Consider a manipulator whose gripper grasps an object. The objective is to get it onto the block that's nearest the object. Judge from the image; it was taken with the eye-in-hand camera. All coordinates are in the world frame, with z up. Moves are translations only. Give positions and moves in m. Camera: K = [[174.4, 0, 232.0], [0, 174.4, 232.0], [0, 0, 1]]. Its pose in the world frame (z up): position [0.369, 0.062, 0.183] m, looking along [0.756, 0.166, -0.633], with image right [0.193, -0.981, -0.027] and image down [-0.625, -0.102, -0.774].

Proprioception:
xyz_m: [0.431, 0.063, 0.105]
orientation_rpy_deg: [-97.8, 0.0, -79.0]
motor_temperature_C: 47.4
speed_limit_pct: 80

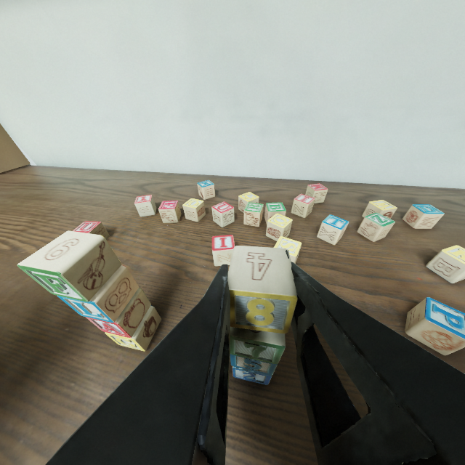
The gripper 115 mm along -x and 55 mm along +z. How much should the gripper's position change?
[-0.115, 0.000, 0.055]
